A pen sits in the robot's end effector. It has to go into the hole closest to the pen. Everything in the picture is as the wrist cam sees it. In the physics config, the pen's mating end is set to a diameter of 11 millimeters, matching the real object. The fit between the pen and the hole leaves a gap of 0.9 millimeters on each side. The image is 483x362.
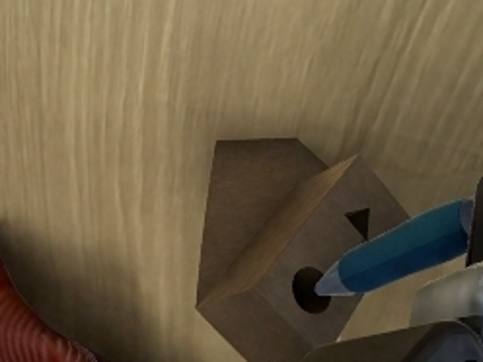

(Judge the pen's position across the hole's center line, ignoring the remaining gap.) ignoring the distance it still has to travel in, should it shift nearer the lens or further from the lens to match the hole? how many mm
further from the lens, 4 mm
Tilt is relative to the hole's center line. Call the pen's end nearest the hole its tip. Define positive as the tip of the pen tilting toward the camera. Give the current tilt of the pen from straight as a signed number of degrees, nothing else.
4
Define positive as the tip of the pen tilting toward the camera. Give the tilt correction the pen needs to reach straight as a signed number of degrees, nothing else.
-4
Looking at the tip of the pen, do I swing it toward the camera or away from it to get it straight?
Away
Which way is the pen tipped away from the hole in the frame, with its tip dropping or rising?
dropping
